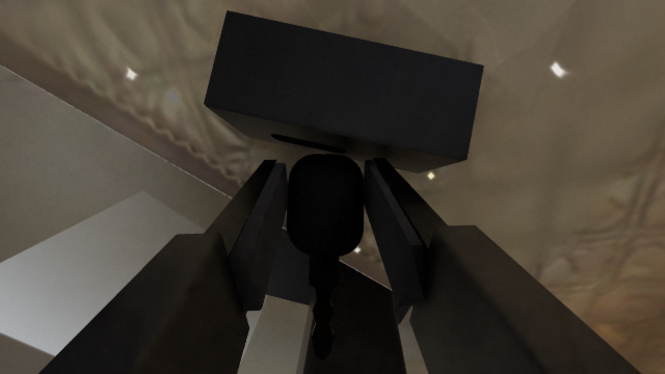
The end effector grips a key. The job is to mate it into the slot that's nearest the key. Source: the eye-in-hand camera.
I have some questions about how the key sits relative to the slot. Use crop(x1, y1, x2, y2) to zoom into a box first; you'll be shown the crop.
crop(130, 34, 470, 374)
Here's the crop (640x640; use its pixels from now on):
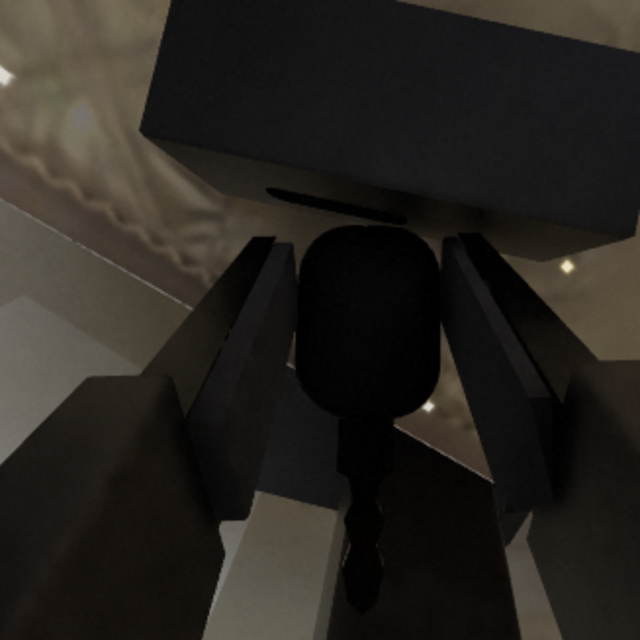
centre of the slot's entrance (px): [337, 207]
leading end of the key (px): [371, 227]
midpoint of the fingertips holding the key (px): [368, 275]
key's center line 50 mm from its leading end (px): [363, 499]
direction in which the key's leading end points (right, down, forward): [0.02, -0.99, 0.14]
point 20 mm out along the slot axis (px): [315, 307]
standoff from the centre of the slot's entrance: 2.5 mm
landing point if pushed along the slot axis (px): [373, 215]
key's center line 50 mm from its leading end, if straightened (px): [315, 483]

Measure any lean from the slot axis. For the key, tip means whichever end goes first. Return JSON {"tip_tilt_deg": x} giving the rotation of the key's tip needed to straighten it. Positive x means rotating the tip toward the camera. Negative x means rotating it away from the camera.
{"tip_tilt_deg": 6.2}

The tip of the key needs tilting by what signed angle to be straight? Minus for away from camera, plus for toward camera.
+6.2°

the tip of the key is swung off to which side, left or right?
left

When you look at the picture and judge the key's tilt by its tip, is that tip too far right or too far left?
The tip is too far left.
